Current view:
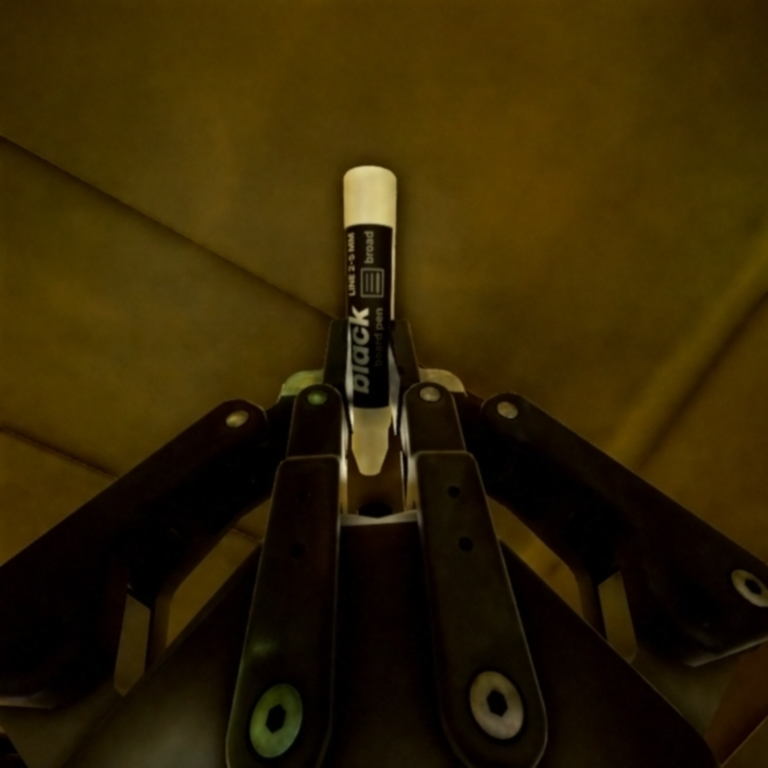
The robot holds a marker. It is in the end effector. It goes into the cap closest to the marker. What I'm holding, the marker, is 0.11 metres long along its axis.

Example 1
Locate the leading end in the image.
(369, 470)

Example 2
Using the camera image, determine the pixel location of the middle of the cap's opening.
(375, 512)

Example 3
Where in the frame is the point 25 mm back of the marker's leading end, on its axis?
(369, 411)

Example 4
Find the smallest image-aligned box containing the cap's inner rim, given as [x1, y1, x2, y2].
[357, 502, 393, 522]

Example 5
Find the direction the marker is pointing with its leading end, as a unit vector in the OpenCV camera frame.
[-0.01, 0.98, 0.18]

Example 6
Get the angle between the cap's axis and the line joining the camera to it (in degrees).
59

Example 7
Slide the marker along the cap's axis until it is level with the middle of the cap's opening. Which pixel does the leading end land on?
(369, 509)

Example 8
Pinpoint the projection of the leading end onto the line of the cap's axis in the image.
(375, 472)

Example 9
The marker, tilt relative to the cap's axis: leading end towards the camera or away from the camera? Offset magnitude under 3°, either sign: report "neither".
neither

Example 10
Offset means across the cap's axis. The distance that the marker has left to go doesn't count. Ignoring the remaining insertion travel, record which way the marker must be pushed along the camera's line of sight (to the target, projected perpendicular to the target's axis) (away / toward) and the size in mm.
Toward, 2 mm

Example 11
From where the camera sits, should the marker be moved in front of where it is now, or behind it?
in front

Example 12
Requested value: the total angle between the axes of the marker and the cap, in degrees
0
